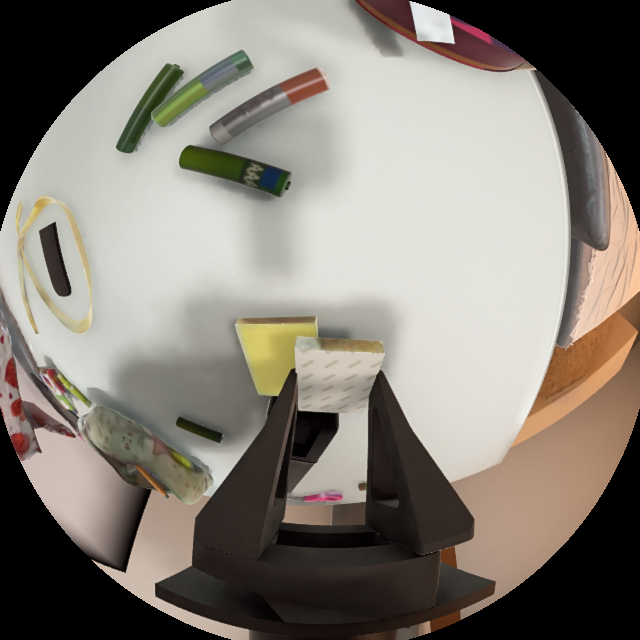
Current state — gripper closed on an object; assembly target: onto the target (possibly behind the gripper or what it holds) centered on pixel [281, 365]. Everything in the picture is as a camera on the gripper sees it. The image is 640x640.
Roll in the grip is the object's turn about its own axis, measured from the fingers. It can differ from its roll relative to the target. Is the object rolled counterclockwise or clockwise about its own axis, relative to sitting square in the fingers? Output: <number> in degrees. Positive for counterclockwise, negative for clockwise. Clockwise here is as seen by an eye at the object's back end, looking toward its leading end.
0.5
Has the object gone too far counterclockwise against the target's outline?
No
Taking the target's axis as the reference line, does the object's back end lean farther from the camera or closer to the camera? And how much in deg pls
farther, 6.0°
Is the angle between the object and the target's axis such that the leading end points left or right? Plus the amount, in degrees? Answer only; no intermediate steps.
left, 1.0°
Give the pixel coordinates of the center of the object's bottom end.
(334, 375)
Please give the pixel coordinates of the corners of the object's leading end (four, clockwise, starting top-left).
(296, 335), (382, 340), (362, 402), (299, 399)
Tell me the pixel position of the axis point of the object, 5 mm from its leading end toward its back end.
(334, 383)
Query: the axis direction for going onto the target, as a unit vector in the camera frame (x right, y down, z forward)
[0.05, -0.54, 0.84]
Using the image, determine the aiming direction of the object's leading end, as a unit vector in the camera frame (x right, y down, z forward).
[0.04, -0.62, 0.78]
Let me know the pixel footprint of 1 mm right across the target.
2.0
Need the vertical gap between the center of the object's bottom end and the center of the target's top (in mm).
3.7 mm
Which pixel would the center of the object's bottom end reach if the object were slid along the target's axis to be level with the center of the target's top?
(334, 369)
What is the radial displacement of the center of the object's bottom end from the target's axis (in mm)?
26.9 mm
